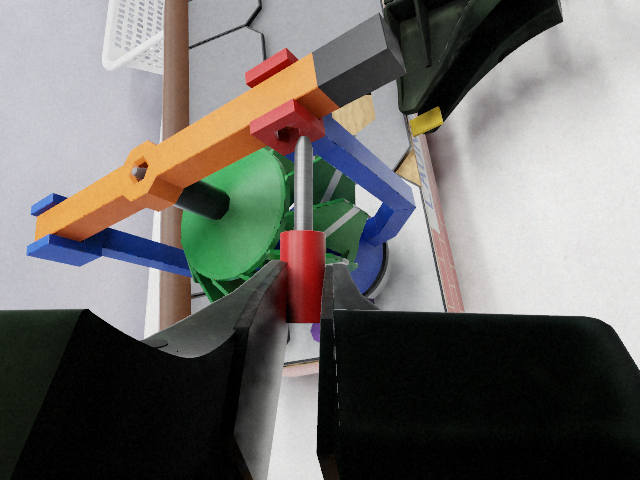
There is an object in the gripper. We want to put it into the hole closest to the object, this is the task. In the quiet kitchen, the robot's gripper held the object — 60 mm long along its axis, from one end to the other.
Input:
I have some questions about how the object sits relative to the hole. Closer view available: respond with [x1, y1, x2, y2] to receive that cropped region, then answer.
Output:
[210, 70, 350, 210]
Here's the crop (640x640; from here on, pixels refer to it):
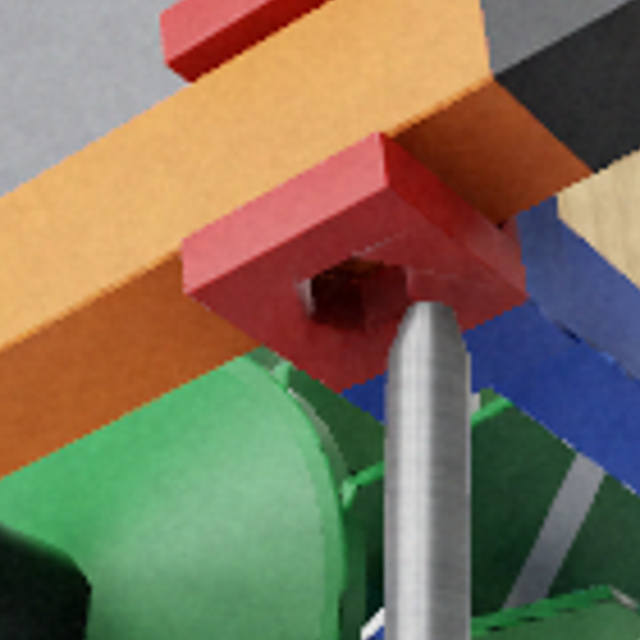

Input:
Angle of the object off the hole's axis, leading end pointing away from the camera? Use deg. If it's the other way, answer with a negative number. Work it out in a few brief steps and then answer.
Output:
If it were straight, the object would be seen about 56° from end-on
It's seen about 70° from end-on
Its rear end leans 70 - 56 = 14° away from the camera, so its leading end points toward the camera
Answer: -14

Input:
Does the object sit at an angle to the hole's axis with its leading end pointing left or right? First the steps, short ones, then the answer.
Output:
Leading end at (429, 307)
20 mm back along its center line: (427, 579)
If it were straight, that would be at (464, 552)
The difference has a component of 40.0 px left
At about 14.38 px/mm, that's 40.0 / 14.38 = 2.8 mm
Its rear end leans asin(2.8 / 20) = 8° that way, so its leading end points right
Answer: right

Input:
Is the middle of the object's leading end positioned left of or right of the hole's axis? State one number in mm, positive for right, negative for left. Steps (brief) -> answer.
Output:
Leading end at (429, 307), hole at (358, 298)
Gap along the axis ≈ 1.9 mm
Pushed straight in, it lands at (426, 285)
Its miss has a component of 68.4 px right
Scale that way ≈ 13.83 px/mm
Offset = 68.4 / 13.83 = 4.9 mm
Answer: 4.9
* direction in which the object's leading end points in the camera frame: [0.00, -0.99, 0.14]
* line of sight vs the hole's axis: 55°
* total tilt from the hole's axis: 16°
